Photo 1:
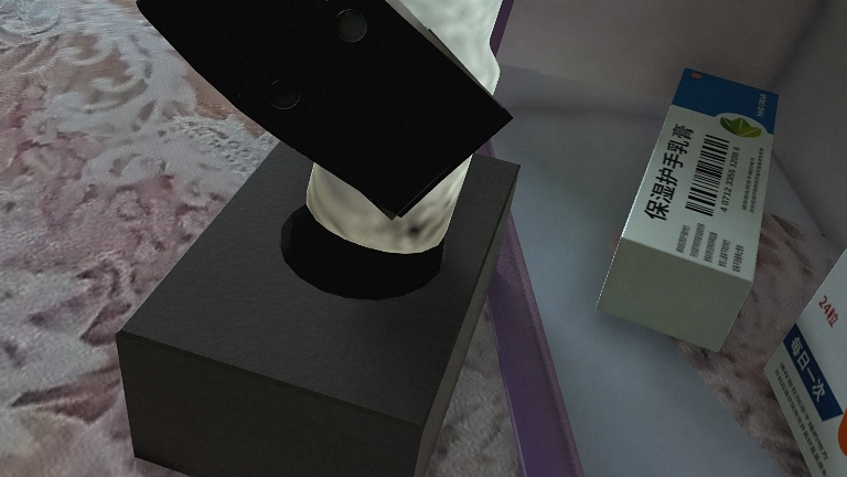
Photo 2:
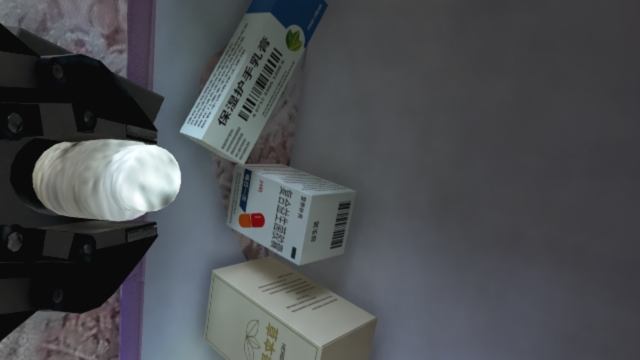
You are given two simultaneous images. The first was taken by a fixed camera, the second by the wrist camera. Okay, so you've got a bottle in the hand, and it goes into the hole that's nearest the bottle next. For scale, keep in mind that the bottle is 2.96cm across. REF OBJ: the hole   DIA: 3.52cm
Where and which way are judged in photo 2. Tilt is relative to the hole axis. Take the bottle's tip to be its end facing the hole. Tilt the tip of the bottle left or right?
Right
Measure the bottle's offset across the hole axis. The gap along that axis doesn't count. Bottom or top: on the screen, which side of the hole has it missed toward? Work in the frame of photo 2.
bottom
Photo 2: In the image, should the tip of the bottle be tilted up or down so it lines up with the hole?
up
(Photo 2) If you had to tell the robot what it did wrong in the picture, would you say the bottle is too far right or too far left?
I'd say it's too far right.
